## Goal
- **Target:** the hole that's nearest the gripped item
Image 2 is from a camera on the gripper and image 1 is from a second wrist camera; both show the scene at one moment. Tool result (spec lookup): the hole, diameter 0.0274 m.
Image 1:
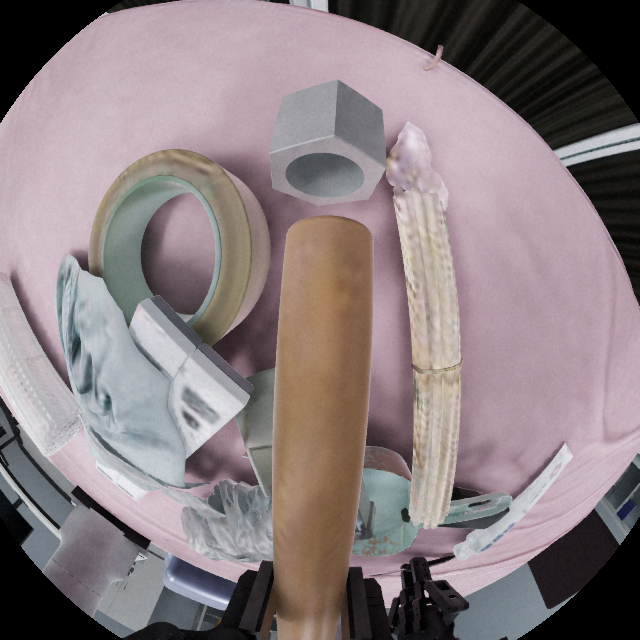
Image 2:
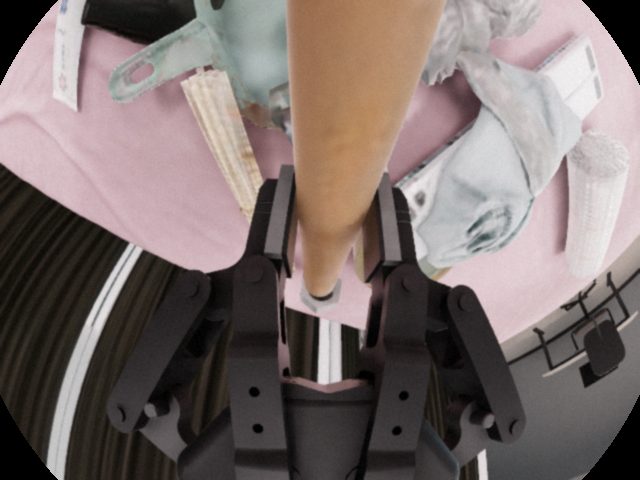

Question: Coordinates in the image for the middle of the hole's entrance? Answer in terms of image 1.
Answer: [324, 177]

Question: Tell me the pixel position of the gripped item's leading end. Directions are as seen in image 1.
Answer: [330, 234]

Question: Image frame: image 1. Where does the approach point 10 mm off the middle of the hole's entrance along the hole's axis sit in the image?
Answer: [322, 201]

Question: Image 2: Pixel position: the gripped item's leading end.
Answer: [319, 282]

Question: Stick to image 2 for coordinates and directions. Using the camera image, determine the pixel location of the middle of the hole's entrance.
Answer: [321, 287]

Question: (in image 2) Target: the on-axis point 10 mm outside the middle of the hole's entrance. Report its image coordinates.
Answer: [322, 284]

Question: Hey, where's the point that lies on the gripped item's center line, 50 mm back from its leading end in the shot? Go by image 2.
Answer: [322, 266]

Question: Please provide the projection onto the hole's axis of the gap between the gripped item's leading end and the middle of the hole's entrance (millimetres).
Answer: 23 mm

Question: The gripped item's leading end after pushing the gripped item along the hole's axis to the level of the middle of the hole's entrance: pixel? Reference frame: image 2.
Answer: [318, 288]

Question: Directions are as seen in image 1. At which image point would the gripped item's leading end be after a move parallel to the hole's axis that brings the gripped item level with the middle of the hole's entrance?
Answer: [333, 175]

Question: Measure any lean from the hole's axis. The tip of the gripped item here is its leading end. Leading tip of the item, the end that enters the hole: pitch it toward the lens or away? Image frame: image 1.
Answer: Toward the lens

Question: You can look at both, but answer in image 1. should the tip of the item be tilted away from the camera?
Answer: no

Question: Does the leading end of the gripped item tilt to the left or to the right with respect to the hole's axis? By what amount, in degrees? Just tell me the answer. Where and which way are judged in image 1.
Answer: Left, 1°

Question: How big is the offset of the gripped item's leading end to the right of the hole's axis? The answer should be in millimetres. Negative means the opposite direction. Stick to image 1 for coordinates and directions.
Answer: 3

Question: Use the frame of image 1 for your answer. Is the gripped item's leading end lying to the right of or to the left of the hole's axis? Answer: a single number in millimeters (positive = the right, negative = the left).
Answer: 3

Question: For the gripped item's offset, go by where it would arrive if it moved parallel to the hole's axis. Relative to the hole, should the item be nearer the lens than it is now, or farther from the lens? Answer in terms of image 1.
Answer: Farther

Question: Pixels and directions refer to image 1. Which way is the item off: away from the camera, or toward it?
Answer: toward

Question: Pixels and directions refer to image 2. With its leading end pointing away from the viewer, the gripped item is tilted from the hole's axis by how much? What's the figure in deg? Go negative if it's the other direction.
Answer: 3

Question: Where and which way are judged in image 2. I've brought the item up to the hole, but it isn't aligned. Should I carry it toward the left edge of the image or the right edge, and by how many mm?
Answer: The right edge, 3 mm

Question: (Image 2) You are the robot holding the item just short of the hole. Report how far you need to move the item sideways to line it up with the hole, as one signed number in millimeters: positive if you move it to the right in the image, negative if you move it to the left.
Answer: +3 mm
